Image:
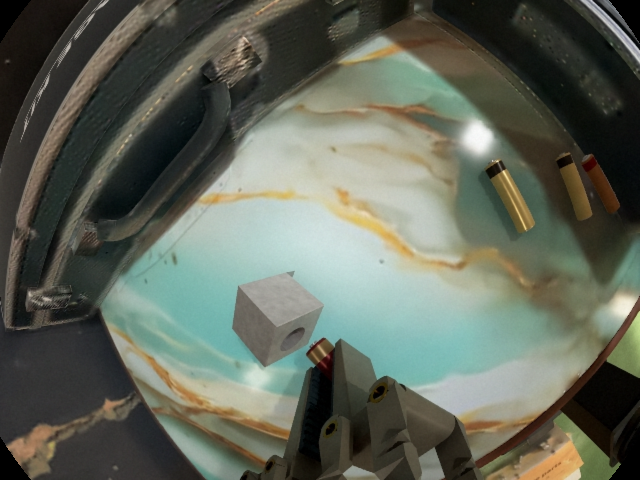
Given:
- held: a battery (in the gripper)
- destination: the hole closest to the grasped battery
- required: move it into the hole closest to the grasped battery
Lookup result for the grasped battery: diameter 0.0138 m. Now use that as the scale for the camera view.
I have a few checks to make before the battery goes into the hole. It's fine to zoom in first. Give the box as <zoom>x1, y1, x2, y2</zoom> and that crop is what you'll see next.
<zoom>250, 290, 350, 390</zoom>
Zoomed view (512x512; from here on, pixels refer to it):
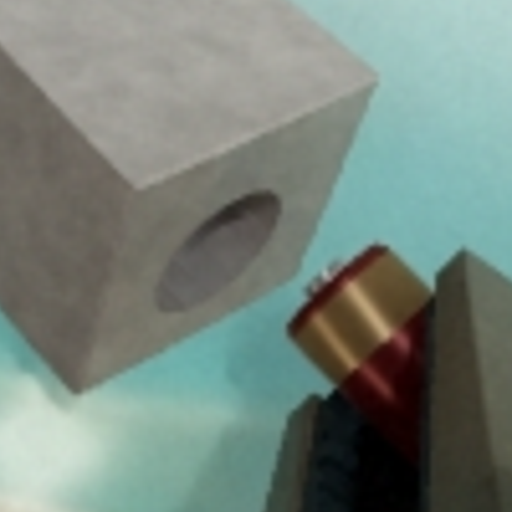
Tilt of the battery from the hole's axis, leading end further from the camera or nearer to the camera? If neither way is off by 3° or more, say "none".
Nearer
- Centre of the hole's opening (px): (219, 253)
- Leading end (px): (321, 274)
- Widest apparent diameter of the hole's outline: 163 px
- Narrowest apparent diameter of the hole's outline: 63 px
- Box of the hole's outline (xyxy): [154, 190, 280, 314]
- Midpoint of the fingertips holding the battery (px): (450, 407)
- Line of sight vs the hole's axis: 68°
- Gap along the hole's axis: 9.8 mm
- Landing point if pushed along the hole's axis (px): (256, 213)
